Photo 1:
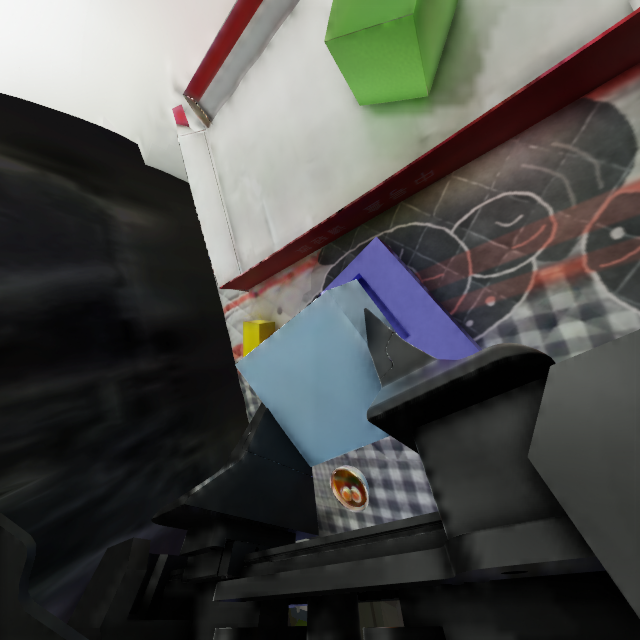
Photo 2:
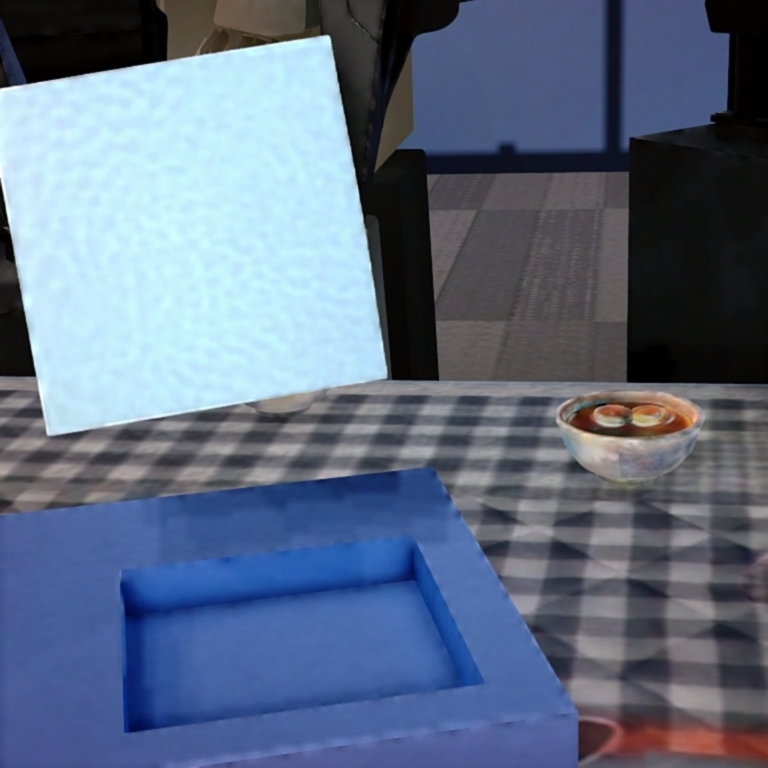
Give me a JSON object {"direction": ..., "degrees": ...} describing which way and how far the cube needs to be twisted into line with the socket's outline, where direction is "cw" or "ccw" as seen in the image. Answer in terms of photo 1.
{"direction": "ccw", "degrees": 5}
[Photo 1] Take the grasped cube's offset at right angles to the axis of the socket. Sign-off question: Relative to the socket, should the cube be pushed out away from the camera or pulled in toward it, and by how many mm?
Out away from the camera, 11.5 mm
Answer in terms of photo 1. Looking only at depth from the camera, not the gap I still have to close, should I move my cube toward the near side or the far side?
Toward the far side.
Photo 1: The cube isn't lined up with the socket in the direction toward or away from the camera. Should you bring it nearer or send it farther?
Farther
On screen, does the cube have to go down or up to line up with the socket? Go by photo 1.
Up
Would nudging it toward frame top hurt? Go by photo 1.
No
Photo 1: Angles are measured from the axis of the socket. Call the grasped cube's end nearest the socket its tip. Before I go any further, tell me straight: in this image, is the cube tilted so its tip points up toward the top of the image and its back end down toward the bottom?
Yes
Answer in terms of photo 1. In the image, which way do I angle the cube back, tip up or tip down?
Tip down
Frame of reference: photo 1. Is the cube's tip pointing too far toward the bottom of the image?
No
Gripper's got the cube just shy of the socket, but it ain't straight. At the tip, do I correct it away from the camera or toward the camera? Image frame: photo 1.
Toward
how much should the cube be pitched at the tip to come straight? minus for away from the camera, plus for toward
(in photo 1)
+10°
